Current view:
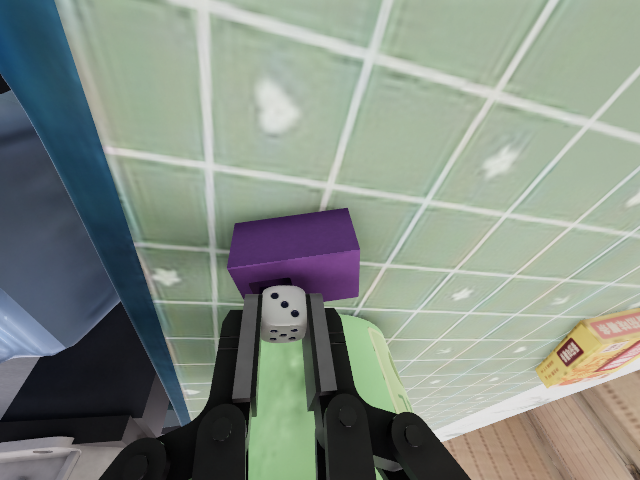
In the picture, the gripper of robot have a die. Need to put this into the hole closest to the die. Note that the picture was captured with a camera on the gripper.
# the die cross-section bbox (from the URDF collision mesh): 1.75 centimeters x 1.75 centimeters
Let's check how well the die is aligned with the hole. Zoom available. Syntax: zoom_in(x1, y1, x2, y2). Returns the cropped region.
zoom_in(230, 210, 370, 350)
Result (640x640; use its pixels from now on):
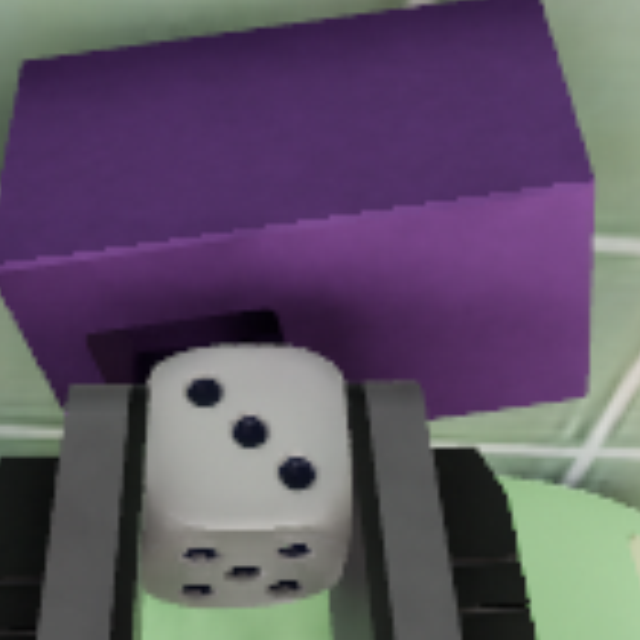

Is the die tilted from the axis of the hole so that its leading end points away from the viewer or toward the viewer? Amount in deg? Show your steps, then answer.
Leading end at [242, 390]
10 mm back along its center line: [243, 490]
If it were straight, that would be at [243, 486]
The difference has a component of 4.4 px away from the viewer
At about 5.83 px/mm, that's 4.4 / 5.83 = 0.8 mm
Its back end leans asin(0.8 / 10) = 5° that way, so its leading end points toward the viewer
Answer: toward, 5°

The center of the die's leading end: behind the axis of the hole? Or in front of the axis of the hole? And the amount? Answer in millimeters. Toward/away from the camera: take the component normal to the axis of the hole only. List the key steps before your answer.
Leading end at [242, 390], hole at [199, 375]
Gap along the axis ≈ 4.8 mm
Pushed straight in, it lands at [241, 347]
Its miss has a component of 26.3 px toward the viewer
Scale that way ≈ 6.0 px/mm
Offset = 26.3 / 6.0 = 4.4 mm
Answer: in front, 4.4 mm

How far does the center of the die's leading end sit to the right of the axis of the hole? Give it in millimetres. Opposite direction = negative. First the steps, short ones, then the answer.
Leading end at [242, 390], hole at [199, 375]
Gap along the axis ≈ 4.8 mm
Pushed straight in, it lands at [241, 347]
Its miss has a component of 42.5 px to the right
Scale that way ≈ 10.37 px/mm
Offset = 42.5 / 10.37 = 4.1 mm
Answer: 4.1

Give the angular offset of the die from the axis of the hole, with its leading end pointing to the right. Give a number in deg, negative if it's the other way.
0

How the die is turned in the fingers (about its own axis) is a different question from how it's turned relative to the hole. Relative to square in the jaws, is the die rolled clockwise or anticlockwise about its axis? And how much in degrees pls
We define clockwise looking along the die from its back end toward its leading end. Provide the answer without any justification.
0°

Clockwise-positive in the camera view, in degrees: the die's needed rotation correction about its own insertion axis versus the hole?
-14°

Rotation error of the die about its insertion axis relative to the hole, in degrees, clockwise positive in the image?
+14

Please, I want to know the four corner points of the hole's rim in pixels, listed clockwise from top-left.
[81, 334], [275, 306], [304, 411], [130, 436]

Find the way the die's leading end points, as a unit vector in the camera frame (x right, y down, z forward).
[-0.10, -0.75, 0.65]

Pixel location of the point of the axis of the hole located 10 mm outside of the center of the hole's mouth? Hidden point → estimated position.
[197, 465]

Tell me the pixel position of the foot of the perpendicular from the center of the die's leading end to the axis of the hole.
[198, 417]
